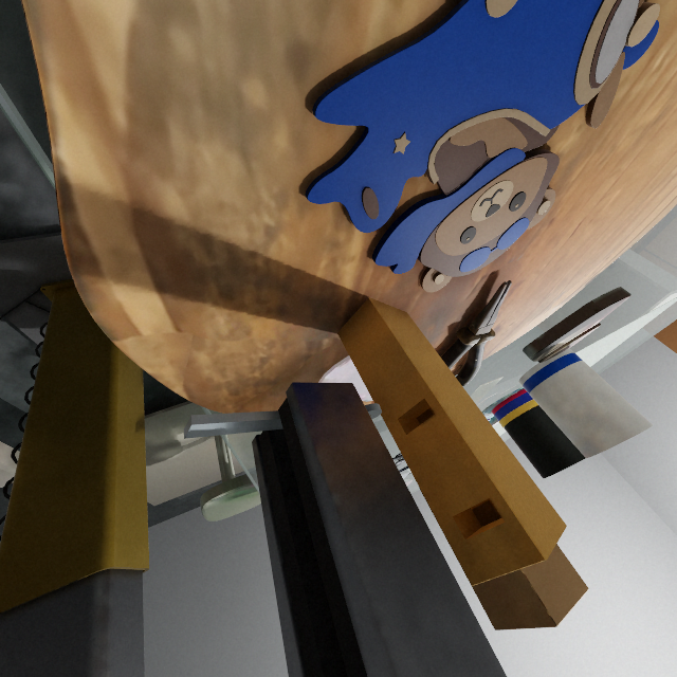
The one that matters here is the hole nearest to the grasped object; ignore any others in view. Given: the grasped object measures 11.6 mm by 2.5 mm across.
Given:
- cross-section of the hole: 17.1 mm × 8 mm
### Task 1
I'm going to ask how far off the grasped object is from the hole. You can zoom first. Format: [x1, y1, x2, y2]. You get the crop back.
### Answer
[350, 350, 460, 460]
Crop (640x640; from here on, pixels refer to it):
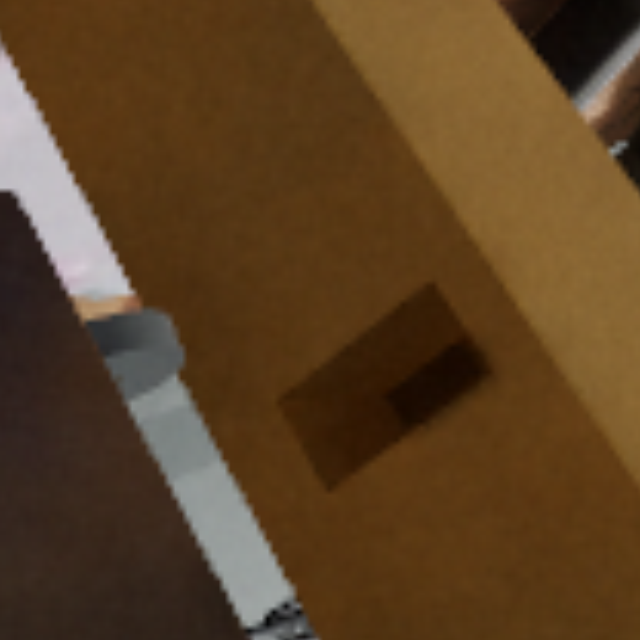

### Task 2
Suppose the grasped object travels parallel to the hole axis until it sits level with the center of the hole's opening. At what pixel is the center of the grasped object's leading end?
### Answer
(369, 358)

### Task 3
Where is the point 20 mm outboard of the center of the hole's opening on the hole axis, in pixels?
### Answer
(225, 395)

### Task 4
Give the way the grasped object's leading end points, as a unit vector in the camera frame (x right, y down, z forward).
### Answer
[0.79, 0.10, 0.60]

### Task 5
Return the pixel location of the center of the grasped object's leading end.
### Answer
(157, 364)

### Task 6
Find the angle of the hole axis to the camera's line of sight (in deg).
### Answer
31

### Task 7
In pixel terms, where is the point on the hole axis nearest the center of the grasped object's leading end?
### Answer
(167, 398)

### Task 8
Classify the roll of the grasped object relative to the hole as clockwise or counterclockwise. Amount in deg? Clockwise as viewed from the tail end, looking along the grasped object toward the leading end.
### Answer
6° clockwise

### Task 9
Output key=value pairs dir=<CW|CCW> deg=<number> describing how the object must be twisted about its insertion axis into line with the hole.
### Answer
dir=CCW deg=6

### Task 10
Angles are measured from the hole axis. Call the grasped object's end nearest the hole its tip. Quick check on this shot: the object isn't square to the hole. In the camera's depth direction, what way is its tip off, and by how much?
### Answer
Toward the camera, 8°

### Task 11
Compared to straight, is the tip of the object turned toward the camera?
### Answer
Yes

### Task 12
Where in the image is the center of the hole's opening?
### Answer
(379, 387)
